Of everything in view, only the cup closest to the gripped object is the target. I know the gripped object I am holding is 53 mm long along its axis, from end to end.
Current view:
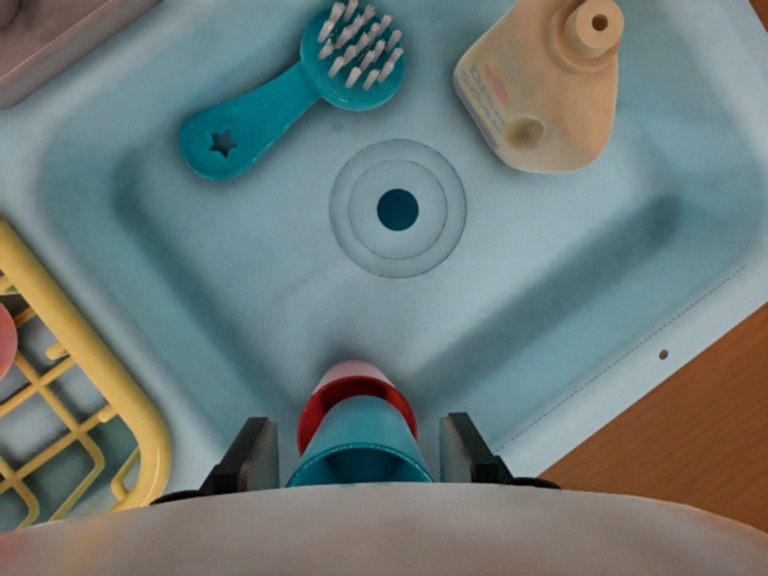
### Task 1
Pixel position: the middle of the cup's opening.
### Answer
(357, 435)

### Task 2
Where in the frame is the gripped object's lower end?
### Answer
(363, 439)

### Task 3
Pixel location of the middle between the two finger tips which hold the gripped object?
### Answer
(360, 471)

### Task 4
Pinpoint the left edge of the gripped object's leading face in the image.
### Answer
(317, 443)

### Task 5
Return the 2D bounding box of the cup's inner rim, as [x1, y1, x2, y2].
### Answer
[300, 379, 413, 490]

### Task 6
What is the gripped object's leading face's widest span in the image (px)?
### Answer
92

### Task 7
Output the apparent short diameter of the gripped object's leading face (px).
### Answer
88

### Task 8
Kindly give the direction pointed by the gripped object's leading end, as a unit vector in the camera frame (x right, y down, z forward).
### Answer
[-0.02, -0.13, 0.99]

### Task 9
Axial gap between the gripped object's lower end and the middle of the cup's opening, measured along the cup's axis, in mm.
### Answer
3.3 mm

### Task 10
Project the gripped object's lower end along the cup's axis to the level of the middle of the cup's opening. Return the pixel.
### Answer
(363, 435)

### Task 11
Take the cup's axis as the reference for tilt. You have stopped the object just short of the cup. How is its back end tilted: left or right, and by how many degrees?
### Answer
Left, 3°

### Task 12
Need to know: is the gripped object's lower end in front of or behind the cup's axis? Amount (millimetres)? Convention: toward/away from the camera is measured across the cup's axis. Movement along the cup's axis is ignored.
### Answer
0.4 mm behind

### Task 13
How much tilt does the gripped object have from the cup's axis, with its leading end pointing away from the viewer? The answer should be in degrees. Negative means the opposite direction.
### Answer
-3

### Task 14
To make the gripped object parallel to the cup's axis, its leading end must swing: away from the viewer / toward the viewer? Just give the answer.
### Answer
Away
